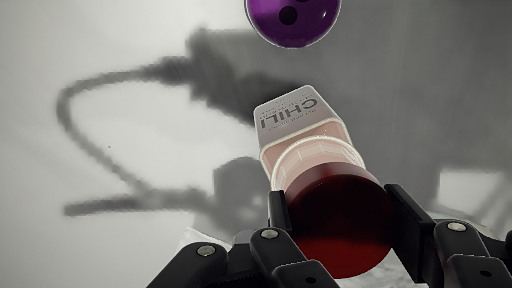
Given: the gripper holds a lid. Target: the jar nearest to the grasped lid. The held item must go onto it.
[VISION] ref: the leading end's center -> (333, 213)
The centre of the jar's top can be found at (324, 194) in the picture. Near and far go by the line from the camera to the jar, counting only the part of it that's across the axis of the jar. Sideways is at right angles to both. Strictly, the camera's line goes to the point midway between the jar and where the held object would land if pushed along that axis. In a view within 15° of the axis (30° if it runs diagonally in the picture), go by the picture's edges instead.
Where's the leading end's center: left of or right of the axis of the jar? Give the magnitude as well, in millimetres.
0 mm

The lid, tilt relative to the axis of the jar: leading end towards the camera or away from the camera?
away

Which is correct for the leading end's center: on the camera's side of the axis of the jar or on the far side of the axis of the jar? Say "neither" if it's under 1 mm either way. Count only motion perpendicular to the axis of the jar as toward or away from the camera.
far side

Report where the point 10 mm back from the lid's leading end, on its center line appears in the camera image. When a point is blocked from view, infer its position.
(338, 224)

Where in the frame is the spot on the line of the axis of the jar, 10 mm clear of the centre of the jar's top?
(329, 206)

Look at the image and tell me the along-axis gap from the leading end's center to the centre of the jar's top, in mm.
3 mm

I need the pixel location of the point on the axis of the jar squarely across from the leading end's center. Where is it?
(326, 197)

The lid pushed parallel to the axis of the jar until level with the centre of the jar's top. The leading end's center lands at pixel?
(332, 209)

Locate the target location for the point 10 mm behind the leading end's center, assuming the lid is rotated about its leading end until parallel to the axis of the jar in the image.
(339, 225)
